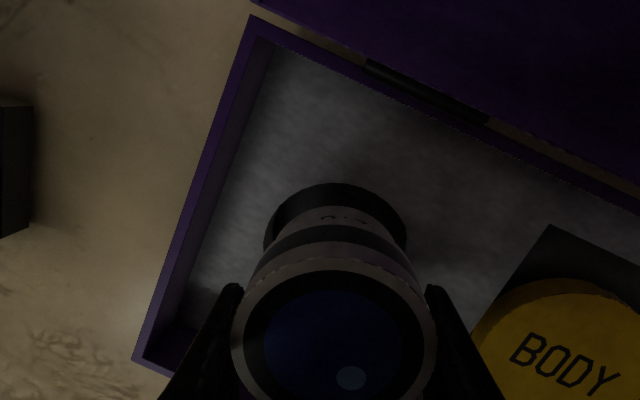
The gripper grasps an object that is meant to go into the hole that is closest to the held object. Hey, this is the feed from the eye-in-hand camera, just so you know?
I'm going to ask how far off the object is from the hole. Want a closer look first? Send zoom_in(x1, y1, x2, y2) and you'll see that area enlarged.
zoom_in(200, 110, 480, 390)
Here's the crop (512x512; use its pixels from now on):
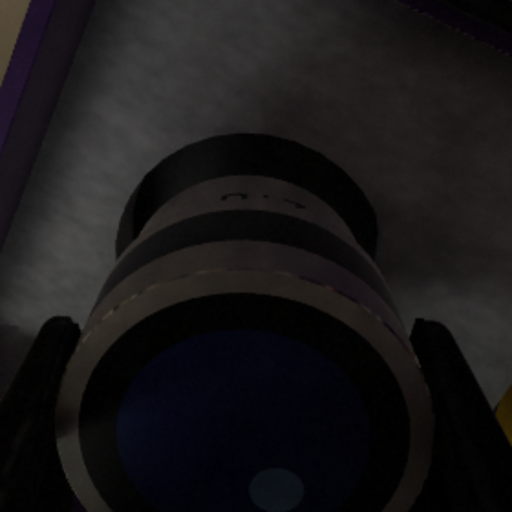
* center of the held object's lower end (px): (245, 286)
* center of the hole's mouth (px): (247, 264)
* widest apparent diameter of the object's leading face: 236 px
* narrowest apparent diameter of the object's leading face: 211 px
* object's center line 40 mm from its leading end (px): (243, 412)
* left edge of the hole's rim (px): (115, 241)
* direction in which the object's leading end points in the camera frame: [0.05, -0.30, 0.95]
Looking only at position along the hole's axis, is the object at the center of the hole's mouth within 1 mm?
no
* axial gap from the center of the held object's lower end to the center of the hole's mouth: 5 mm
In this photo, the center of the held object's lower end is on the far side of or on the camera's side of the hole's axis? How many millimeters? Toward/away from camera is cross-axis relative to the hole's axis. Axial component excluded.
far side, 3 mm
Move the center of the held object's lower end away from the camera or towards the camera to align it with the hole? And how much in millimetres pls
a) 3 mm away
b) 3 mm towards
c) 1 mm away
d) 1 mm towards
b
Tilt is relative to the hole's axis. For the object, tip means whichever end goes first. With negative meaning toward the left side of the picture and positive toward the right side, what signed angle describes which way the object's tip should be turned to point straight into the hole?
+4°
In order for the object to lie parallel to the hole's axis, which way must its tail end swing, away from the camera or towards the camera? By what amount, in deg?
0 degrees
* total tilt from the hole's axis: 4 degrees
